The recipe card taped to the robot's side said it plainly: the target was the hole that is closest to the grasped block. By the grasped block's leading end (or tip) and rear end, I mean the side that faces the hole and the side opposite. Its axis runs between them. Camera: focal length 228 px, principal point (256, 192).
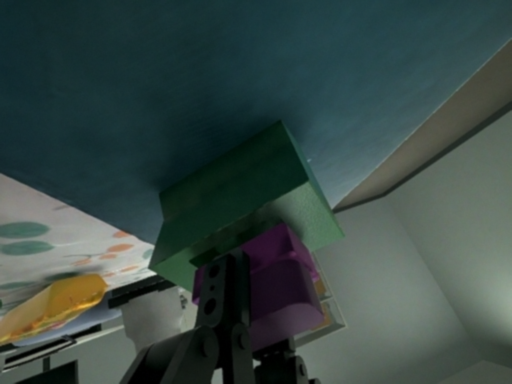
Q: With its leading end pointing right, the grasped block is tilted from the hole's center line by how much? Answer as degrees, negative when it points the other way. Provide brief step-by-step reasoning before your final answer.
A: Leading end at (252, 261)
30 mm back along its center line: (258, 311)
If it were straight, that would be at (256, 311)
The difference has a component of 1.9 px right
At about 2.0 px/mm, that's 1.9 / 2.0 = 1.0 mm
Its rear end leans asin(1.0 / 30) = 2° that way, so its leading end points left
Answer: -2

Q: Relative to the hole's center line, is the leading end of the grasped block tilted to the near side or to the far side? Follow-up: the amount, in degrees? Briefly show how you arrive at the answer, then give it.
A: If it were straight, the grasped block would be seen about 54° from end-on
It's seen about 53° from end-on
Its rear end leans 54 - 53 = 1° to the near side, so its leading end points to the far side
Answer: 1° to the far side

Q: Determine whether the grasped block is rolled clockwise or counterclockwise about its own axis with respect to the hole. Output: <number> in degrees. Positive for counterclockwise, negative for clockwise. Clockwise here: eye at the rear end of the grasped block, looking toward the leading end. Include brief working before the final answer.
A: Across its leading end, its midline runs from (211, 282) to (298, 237)
Matched to the hole, that would run from (210, 282) to (298, 237)
So it's rolled about 0°
Answer: 0

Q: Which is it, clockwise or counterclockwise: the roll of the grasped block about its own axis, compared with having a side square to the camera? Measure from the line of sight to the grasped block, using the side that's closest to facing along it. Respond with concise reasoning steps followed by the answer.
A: Across its leading end, its midline runs from (211, 282) to (298, 237)
Square to the camera, that would run from (199, 268) to (303, 254)
So it's rolled about 30° counterclockwise
Answer: counterclockwise
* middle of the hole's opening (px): (245, 253)
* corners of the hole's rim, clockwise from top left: (187, 261), (277, 213), (304, 245), (221, 284)
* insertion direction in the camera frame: [-0.08, -0.61, 0.79]
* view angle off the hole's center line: 53°
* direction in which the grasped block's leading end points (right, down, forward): [-0.11, -0.59, 0.80]
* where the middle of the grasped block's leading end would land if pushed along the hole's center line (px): (251, 252)
